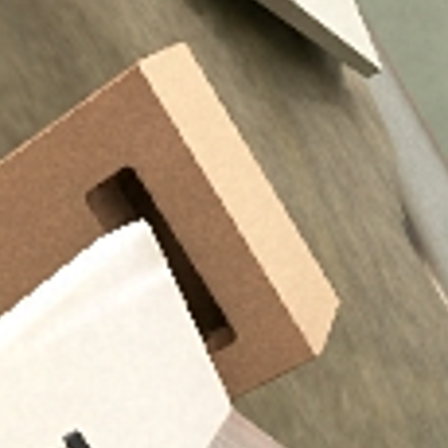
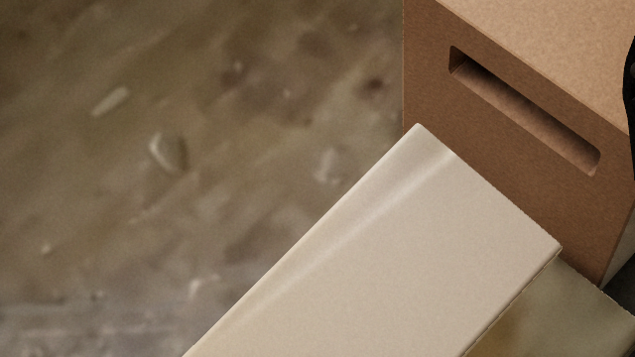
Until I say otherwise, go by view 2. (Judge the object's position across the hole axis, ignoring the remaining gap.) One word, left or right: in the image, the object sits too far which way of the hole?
right
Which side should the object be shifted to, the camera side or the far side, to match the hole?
The far side, 5.6 mm.
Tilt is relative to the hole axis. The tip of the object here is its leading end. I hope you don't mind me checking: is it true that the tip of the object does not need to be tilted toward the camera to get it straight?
Yes
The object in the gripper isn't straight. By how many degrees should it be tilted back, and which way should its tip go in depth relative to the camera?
3.7°, tip away from the camera
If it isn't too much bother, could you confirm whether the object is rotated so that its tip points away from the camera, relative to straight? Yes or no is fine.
No
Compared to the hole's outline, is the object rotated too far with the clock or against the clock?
with
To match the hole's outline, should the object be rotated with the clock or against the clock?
against
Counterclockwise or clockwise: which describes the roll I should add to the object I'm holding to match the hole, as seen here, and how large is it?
Counterclockwise, 7.9°.
